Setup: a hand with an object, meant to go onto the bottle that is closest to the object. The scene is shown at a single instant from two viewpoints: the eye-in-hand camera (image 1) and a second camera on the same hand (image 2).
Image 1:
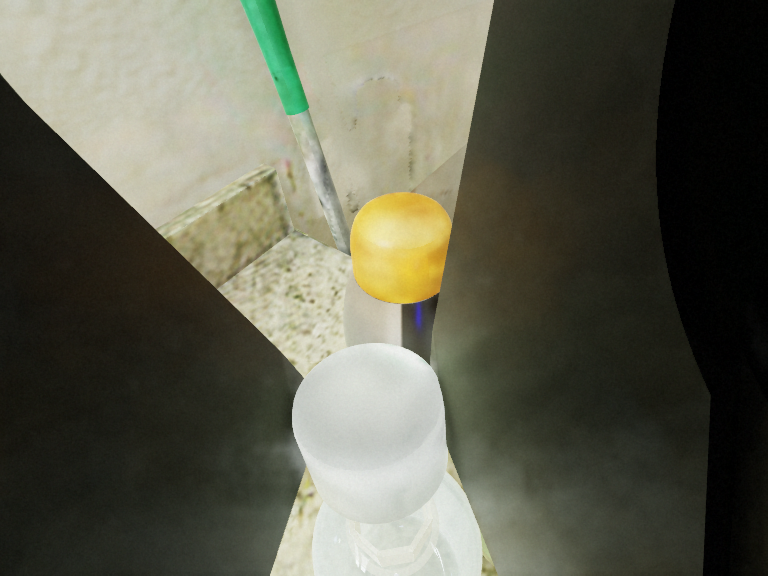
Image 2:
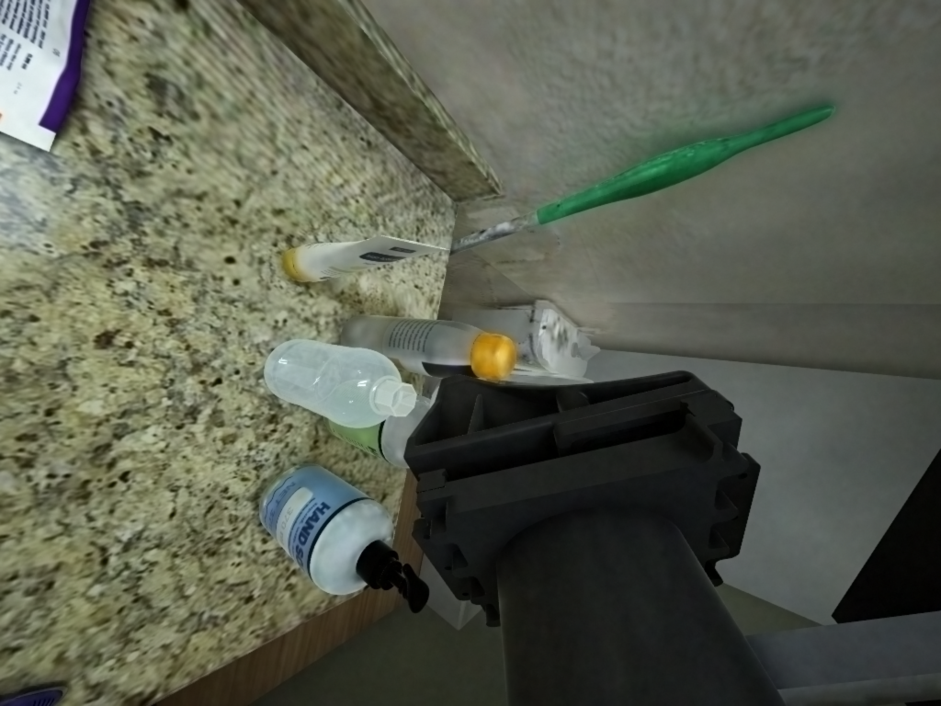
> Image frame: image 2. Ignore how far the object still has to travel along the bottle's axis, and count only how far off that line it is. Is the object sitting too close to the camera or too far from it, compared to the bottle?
Too far
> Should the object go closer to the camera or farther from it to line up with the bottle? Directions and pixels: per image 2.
Closer
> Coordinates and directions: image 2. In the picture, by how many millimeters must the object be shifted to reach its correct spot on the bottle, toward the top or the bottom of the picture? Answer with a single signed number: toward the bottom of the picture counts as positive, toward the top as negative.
+2.2 mm
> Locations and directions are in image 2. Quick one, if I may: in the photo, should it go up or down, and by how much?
Down, 2.2 mm
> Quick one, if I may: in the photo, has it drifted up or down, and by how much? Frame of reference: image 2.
Up, 2.2 mm
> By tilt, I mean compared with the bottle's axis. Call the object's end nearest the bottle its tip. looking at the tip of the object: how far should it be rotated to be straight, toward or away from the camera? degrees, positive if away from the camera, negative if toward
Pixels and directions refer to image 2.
+4.8°
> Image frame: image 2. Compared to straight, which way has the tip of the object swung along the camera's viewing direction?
Toward the camera
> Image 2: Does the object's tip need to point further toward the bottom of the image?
No
